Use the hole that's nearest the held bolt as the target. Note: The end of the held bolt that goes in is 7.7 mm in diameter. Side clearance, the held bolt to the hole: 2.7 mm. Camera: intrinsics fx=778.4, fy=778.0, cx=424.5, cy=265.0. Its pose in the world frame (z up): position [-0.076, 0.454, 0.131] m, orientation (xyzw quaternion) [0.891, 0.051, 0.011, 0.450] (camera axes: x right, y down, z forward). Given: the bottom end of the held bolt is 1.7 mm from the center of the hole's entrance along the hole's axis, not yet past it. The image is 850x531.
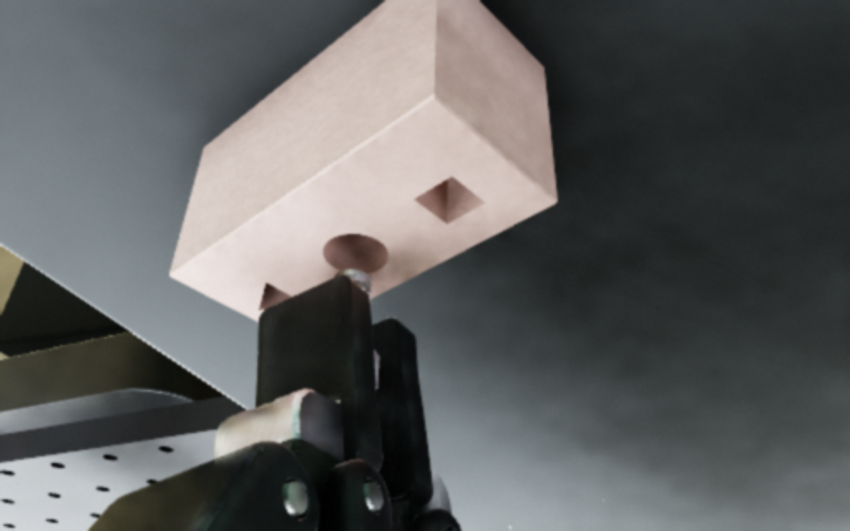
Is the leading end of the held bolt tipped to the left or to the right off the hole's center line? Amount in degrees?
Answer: 1° left
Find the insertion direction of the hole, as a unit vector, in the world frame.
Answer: [0.00, 0.00, -1.00]
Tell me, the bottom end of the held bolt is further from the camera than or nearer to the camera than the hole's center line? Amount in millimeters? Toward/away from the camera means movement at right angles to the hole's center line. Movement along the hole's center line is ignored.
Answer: 6.4 mm further
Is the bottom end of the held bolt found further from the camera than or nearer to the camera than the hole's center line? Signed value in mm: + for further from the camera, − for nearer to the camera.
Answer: 6.4
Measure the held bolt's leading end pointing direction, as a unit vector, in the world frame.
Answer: [-0.01, 0.05, -1.00]
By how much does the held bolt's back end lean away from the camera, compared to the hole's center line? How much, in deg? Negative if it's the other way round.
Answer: 3
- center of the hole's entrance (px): (355, 254)
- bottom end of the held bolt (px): (353, 279)
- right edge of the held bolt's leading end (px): (372, 281)
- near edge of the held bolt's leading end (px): (354, 269)
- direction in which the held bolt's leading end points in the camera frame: [0.02, -0.84, 0.55]
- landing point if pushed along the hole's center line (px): (353, 273)
